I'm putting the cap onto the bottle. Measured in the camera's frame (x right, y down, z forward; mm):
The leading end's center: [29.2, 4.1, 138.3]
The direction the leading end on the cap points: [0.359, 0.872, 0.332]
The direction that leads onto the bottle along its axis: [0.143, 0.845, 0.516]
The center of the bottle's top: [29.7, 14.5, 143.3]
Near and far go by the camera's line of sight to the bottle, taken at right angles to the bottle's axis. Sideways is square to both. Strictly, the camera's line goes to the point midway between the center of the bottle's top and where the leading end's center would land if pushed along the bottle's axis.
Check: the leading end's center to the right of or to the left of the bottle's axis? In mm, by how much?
1 mm right
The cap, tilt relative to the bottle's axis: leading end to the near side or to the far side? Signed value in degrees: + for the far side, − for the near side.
-8
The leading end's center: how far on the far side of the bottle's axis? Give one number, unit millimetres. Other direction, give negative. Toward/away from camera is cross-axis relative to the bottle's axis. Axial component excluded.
+1
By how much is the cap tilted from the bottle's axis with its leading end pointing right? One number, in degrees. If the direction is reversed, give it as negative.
+14
